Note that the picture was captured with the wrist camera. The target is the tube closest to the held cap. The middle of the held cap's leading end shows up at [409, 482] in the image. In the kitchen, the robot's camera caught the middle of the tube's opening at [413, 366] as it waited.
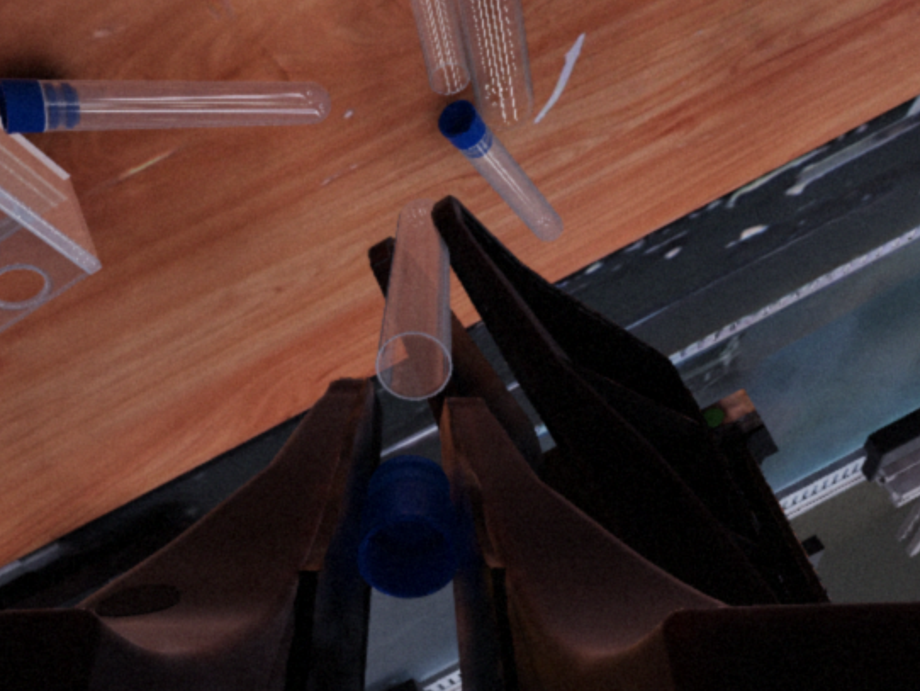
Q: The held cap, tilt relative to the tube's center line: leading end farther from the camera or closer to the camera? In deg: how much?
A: 0°

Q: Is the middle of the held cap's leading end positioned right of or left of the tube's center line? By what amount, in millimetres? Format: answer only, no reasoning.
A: right, 0.5 mm

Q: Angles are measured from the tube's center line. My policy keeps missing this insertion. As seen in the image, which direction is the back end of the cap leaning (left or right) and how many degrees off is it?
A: Right, 2 degrees

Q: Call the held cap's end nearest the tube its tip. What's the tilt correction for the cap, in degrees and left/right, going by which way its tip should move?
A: 2° right

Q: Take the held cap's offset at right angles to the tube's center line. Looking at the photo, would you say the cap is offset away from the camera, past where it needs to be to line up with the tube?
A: Yes

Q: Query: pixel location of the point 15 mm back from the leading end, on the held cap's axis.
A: [408, 549]

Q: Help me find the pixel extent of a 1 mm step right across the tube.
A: 6.3

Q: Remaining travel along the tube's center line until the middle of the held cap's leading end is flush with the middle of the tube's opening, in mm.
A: 26.1 mm

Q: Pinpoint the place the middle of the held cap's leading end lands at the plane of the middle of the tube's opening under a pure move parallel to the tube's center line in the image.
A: [414, 393]

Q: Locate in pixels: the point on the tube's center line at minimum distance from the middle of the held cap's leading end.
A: [407, 452]
